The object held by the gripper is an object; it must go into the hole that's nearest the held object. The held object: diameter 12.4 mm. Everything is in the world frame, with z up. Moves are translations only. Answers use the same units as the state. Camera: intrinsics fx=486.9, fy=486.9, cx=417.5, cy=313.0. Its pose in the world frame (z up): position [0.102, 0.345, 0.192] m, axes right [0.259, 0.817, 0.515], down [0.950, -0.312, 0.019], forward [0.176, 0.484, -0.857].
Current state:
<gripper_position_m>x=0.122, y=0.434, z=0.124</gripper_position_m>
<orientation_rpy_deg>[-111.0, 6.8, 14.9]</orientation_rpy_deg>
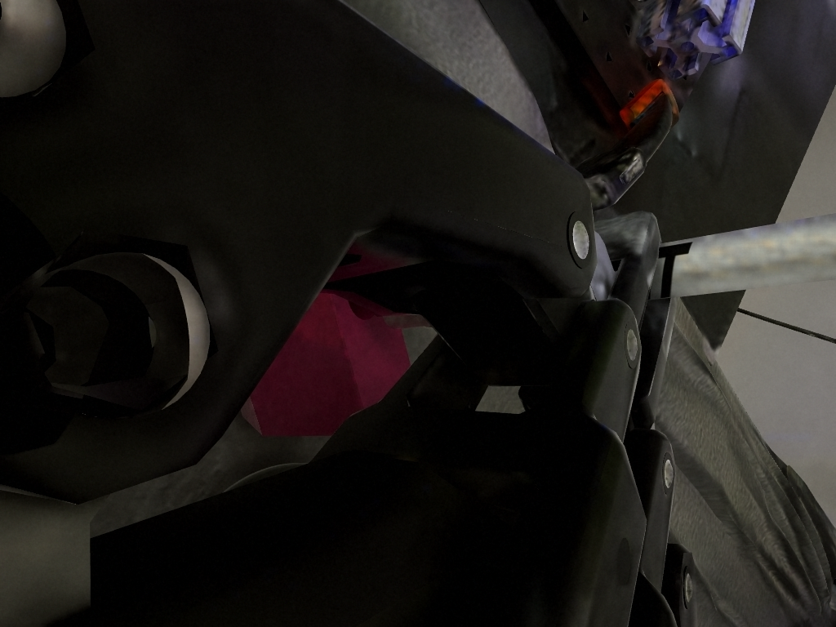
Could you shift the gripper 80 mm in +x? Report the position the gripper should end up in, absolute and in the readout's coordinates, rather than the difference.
x=0.202, y=0.434, z=0.124
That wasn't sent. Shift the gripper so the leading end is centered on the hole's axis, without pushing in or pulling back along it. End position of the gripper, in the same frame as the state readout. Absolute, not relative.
x=0.117, y=0.434, z=0.124
